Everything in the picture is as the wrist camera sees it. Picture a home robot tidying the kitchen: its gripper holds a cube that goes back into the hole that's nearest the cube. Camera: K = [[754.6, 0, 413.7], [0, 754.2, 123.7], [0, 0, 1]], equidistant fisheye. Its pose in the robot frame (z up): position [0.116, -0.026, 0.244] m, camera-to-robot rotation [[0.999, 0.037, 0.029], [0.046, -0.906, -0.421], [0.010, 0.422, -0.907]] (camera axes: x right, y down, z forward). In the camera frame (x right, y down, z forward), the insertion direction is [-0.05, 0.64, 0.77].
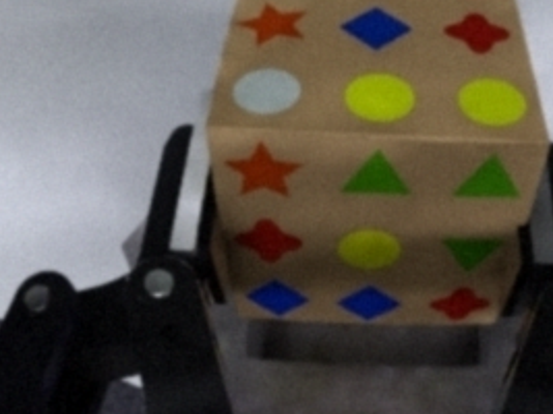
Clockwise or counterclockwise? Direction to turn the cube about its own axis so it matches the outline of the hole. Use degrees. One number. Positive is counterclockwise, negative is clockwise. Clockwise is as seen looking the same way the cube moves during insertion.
-1
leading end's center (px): (370, 225)
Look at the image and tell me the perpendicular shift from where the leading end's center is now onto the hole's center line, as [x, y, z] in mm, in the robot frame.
[0.4, -0.3, 0.6]
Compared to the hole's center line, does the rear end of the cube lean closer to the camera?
no
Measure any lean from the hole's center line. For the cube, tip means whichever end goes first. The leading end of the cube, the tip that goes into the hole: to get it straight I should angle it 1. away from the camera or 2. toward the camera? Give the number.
1
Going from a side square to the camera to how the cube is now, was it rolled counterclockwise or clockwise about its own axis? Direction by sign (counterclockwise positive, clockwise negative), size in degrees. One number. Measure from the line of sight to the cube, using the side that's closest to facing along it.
0
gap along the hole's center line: 13 mm
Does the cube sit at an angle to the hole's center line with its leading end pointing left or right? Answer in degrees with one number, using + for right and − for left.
-1
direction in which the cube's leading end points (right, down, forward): [-0.05, 0.73, 0.69]
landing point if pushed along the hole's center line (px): (370, 254)
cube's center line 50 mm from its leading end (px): (374, 49)
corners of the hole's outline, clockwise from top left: (269, 159), (482, 166), (493, 366), (244, 359)
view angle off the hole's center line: 30 deg
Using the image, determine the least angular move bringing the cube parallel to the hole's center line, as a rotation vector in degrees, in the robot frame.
[7, 0, 0]
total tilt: 7 deg
